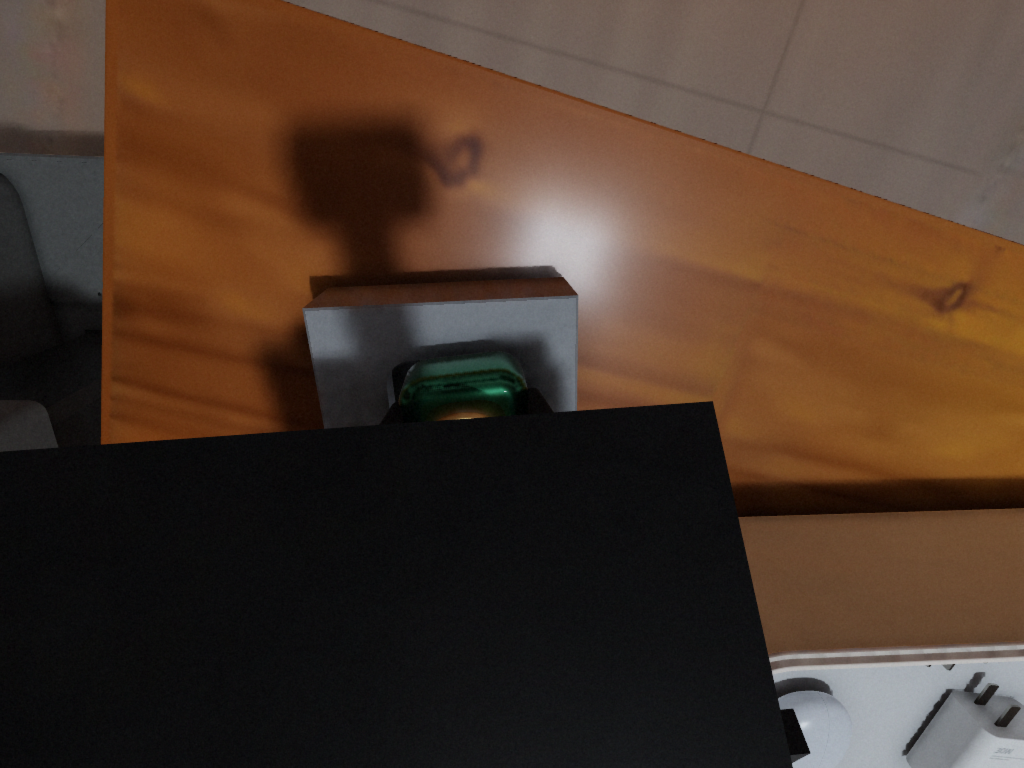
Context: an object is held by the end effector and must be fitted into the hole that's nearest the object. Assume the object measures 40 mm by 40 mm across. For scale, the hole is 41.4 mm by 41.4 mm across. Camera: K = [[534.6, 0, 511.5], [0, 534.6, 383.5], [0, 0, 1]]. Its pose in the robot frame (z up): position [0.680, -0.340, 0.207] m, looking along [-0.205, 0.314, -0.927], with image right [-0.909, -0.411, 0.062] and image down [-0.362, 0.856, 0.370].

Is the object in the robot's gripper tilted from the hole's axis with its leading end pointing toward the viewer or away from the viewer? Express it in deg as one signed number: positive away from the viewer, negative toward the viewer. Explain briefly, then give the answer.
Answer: If it were straight, the object would be seen about 24° from end-on
It's seen about 24° from end-on
Its rear end leans 24 - 24 = 0°
Final answer: 0
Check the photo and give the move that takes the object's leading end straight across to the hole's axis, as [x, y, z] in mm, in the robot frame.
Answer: [4.8, 6.3, 0.0]
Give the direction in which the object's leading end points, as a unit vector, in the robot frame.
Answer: [0.00, 0.00, -1.00]
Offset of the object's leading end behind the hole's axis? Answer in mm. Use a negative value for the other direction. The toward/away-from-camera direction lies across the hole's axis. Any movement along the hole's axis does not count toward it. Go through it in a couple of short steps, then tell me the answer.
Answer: Leading end at (468, 406), hole at (449, 414)
Gap along the axis ≈ 2.3 mm
Pushed straight in, it lands at (468, 403)
Its miss has a component of 11.5 px toward the viewer
Scale that way ≈ 2.57 px/mm
Offset = 11.5 / 2.57 = 4.5 mm
Final answer: -4.5
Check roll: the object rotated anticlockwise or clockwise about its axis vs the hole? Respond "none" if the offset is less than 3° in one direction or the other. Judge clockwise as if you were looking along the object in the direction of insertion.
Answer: anticlockwise
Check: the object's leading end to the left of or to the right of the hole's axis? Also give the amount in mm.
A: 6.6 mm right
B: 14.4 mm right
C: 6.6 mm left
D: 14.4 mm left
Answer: A
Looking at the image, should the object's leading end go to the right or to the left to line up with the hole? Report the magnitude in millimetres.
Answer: 6.6 mm left
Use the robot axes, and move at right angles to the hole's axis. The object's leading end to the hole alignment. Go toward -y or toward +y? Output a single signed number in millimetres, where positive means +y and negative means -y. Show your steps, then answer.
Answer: Move to the right ≈ -6.6 mm, along [-0.95, -0.32, 0.00]
Move away from the viewer ≈ 4.5 mm, along [-0.32, 0.95, 0.00]
y: -6.6 × -0.32 + 4.5 × 0.95 = 6.4 mm
Final answer: 6.4
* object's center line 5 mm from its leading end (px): (468, 412)
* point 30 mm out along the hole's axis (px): (444, 455)
